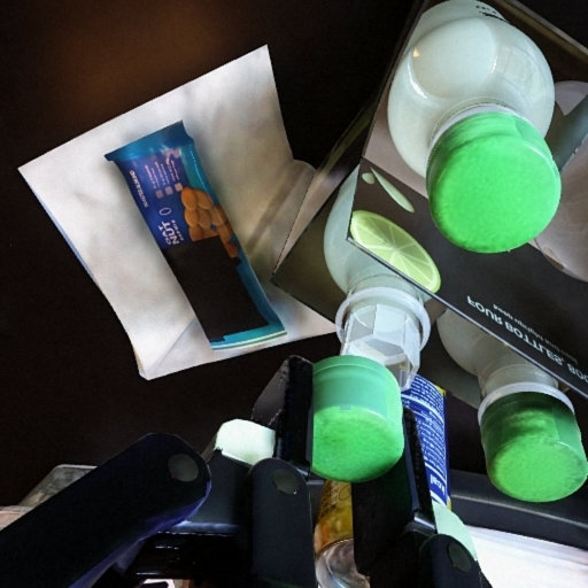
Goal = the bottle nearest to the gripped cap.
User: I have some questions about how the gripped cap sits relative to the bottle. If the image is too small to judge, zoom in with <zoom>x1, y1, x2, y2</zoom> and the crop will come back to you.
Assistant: <zoom>220, 290, 450, 520</zoom>
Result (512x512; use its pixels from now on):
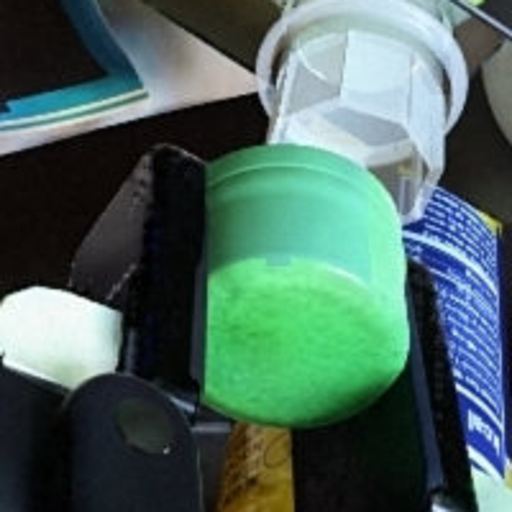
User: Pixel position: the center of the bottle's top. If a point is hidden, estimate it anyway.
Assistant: (349, 170)
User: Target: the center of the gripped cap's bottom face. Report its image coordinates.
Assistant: (284, 233)
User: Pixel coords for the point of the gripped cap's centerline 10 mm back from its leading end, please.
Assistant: (284, 297)
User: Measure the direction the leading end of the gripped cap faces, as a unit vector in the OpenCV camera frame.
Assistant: [0.08, -0.53, 0.84]
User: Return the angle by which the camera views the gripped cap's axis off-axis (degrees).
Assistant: 42
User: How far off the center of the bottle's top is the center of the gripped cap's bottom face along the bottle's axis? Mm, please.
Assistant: 6.7 mm
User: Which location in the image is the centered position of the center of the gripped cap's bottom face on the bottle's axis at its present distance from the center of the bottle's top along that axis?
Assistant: (345, 209)
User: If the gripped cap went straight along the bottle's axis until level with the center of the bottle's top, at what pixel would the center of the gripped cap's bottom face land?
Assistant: (290, 194)
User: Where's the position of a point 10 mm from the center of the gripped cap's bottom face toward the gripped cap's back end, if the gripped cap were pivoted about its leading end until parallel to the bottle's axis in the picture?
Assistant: (273, 297)
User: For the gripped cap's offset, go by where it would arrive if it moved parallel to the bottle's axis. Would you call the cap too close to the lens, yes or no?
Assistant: No
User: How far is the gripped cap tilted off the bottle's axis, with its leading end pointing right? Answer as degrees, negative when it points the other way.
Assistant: -7
